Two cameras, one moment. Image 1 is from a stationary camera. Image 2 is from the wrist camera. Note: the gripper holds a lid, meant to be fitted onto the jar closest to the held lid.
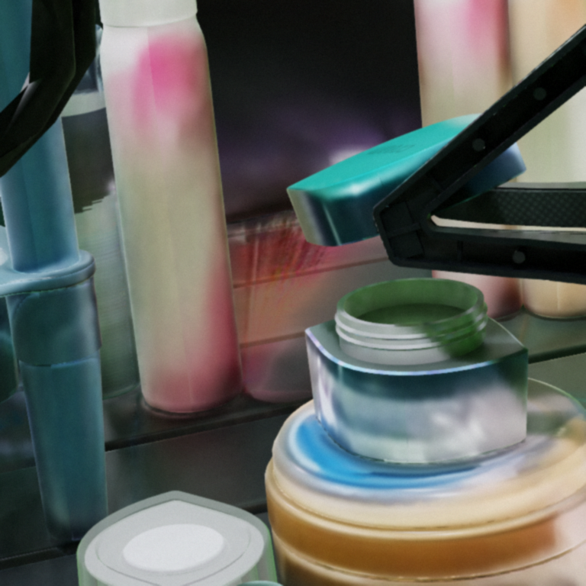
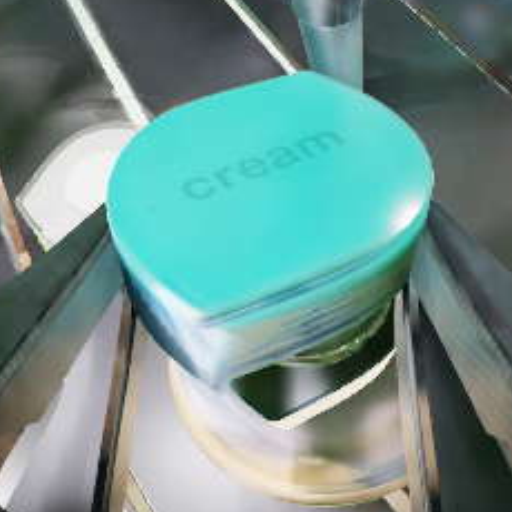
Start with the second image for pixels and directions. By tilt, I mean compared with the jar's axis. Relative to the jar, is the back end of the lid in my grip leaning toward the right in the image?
Yes
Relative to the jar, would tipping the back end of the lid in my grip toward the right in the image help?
No
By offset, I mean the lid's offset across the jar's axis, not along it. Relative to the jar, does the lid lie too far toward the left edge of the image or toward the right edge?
It lies too far toward the left edge.
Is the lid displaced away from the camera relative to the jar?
No
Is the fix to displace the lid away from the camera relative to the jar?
Yes
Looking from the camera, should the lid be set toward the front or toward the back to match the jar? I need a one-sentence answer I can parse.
It should be set toward the back.
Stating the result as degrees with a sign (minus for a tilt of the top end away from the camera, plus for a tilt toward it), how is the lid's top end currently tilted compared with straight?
-18.4°
